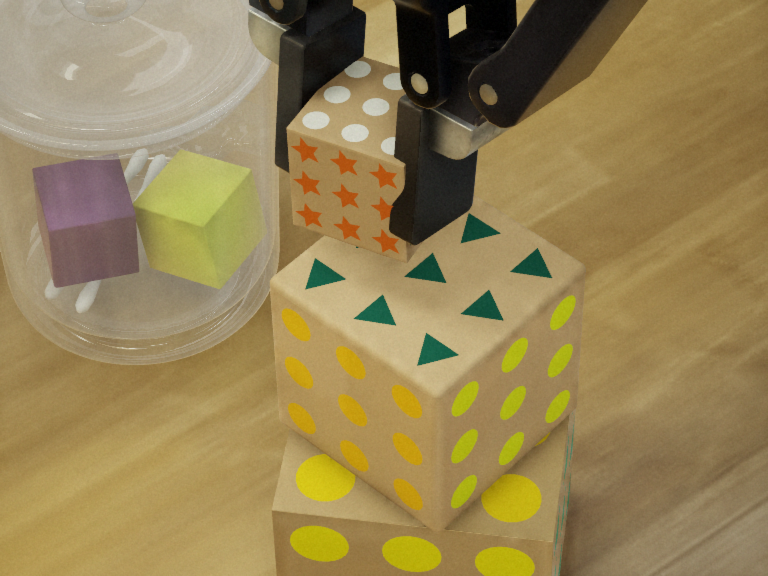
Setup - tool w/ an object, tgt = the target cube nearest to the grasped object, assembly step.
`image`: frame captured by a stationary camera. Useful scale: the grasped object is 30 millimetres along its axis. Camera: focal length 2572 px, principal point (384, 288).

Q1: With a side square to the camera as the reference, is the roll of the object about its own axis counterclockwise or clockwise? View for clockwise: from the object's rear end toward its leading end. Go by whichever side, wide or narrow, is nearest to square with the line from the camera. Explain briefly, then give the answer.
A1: Across its leading end, its midline runs from (322, 186) to (436, 224)
Square to the camera, that would run from (314, 208) to (443, 203)
So it's rolled about 29° clockwise
Answer: clockwise

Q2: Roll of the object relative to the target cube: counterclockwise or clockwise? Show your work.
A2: Across its leading end, its midline runs from (322, 186) to (436, 224)
Matched to the target cube, that would run from (332, 177) to (427, 234)
So it's rolled about 15° counterclockwise
Answer: counterclockwise

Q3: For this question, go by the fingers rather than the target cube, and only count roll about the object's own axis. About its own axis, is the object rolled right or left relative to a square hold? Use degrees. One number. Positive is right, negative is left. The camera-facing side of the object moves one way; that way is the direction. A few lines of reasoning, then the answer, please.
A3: Across its leading end, its midline runs from (322, 186) to (436, 224)
Square in the fingers, that would run from (331, 178) to (427, 234)
So it's rolled about 14° right
Answer: +14

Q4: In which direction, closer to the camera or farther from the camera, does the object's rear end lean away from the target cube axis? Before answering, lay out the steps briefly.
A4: Leading end at (379, 205)
20 mm back along its center line: (376, 139)
If it were straight, that would be at (377, 144)
The difference has a component of 4.3 px farther from the camera
At about 3.17 px/mm, that's 4.3 / 3.17 = 1.4 mm
Its rear end leans asin(1.4 / 20) = 4° that way, so its leading end points closer to the camera
Answer: farther

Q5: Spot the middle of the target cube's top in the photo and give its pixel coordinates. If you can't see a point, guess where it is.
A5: (428, 270)

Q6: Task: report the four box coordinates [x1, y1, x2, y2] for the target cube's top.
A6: [267, 156, 588, 395]

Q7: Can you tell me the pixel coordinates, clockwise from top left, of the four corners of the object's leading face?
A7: (352, 148), (465, 185), (406, 265), (291, 225)

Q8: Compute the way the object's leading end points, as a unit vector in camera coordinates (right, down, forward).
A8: [0.03, 0.71, 0.70]

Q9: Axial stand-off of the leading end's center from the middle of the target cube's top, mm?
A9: 21.7 mm

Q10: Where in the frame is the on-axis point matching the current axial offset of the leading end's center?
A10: (428, 207)

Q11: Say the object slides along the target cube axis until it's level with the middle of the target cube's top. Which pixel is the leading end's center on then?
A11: (380, 269)
